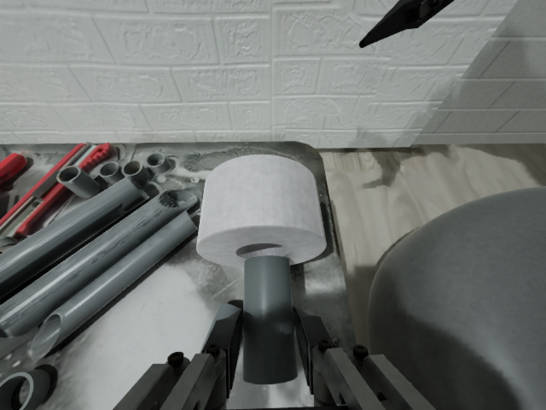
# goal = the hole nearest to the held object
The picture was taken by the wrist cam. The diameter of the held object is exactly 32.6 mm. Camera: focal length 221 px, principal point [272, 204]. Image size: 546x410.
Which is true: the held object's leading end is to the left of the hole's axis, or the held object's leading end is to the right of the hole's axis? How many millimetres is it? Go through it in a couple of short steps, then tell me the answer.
Leading end at [266, 260], hole at [262, 252]
Gap along the axis ≈ 1.3 mm
Pushed straight in, it lands at [266, 259]
Its miss has a component of 4.0 px right
Scale that way ≈ 1.43 px/mm
Offset = 4.0 / 1.43 = 2.8 mm
Answer: right, 2.8 mm

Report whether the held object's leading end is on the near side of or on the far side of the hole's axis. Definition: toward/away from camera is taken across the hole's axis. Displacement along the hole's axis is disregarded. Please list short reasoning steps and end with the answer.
Leading end at [266, 260], hole at [262, 252]
Gap along the axis ≈ 1.3 mm
Pushed straight in, it lands at [266, 259]
Its miss has a component of 6.7 px to the far side
Scale that way ≈ 0.42 px/mm
Offset = 6.7 / 0.42 = 16.0 mm
Answer: far side
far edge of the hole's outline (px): [262, 260]
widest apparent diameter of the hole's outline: 53 px
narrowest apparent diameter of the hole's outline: 17 px
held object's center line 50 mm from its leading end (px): [269, 341]
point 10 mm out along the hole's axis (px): [262, 267]
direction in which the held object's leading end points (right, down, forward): [-0.04, -0.90, 0.44]
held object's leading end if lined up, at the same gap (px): [262, 254]
